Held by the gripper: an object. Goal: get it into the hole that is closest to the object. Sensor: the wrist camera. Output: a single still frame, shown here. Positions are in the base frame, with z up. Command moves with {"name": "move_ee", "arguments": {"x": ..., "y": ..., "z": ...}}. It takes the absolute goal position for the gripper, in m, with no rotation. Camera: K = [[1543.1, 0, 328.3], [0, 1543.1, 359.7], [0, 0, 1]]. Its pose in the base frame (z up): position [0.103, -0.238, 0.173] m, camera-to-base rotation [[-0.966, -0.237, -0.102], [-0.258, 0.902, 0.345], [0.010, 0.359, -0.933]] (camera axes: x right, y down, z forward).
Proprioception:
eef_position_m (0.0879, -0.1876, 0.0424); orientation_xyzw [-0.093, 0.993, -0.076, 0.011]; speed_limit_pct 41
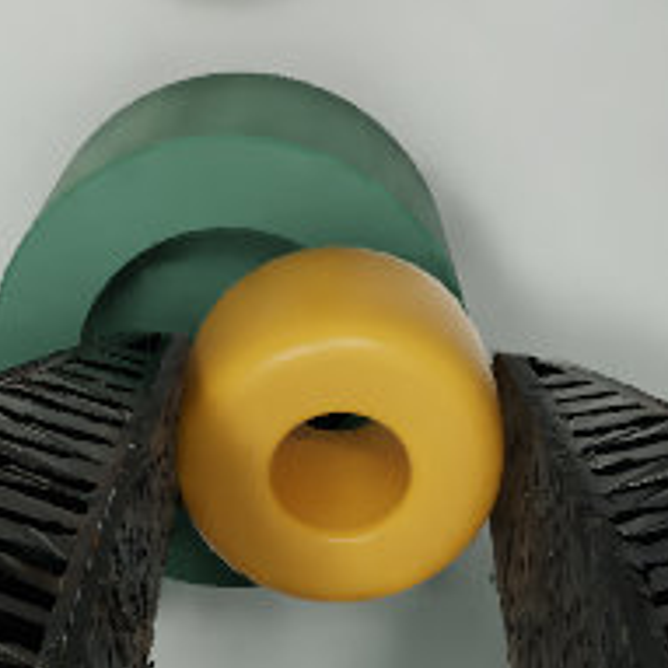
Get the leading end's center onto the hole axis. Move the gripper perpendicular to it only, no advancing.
{"name": "move_ee", "arguments": {"x": 0.0973, "y": -0.1844, "z": 0.0424}}
